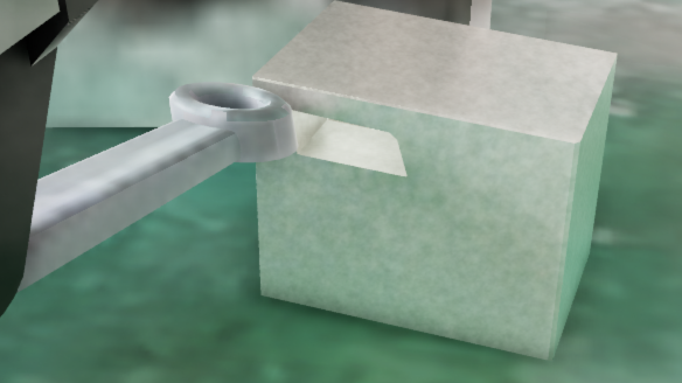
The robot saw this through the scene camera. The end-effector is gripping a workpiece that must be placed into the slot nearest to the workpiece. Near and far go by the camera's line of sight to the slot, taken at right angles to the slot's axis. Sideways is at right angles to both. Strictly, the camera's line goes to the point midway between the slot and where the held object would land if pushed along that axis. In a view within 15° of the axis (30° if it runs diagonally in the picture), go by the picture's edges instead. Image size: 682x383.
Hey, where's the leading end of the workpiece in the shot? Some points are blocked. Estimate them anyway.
[259, 105]
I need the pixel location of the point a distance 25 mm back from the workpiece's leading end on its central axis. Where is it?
[180, 143]
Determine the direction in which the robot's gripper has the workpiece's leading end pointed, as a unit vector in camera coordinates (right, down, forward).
[0.18, -0.23, 0.96]
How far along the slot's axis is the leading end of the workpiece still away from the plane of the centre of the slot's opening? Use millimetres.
2.1 mm
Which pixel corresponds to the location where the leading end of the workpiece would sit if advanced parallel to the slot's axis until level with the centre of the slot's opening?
[265, 99]
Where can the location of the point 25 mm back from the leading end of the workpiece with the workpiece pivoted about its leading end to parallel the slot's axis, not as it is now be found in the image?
[181, 182]
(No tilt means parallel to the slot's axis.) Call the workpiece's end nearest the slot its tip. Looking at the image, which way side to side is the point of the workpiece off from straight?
Right
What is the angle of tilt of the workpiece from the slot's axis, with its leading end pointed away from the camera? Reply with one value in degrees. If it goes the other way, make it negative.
+11.5
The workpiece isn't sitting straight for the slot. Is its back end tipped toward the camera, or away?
Toward
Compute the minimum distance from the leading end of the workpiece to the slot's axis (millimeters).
15.3
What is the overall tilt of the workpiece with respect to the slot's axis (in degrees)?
14.2
